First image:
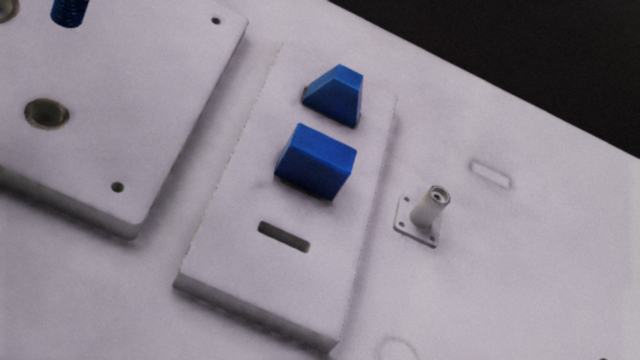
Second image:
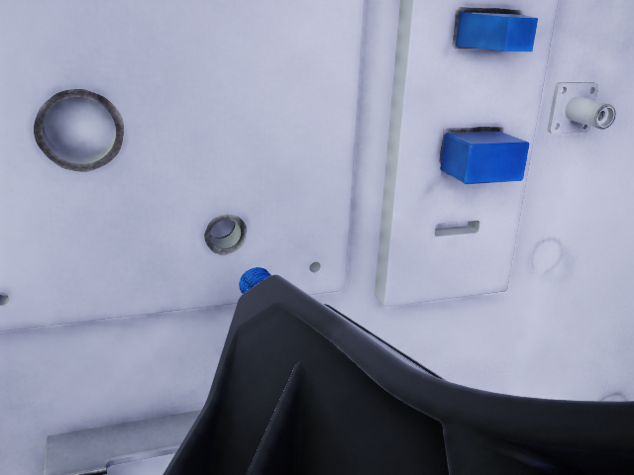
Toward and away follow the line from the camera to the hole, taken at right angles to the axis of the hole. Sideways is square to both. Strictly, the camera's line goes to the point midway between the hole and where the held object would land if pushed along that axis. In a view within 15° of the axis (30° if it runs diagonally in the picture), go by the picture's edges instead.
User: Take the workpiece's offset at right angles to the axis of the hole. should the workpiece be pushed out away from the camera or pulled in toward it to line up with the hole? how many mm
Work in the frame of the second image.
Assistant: pushed out away from the camera, 1.8 mm
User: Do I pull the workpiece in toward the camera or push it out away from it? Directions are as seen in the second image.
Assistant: Push it out away from the camera, 1.8 mm.
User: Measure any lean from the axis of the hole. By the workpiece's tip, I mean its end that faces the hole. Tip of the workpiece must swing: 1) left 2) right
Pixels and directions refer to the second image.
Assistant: 2
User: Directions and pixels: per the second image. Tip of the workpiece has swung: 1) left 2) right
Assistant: 1
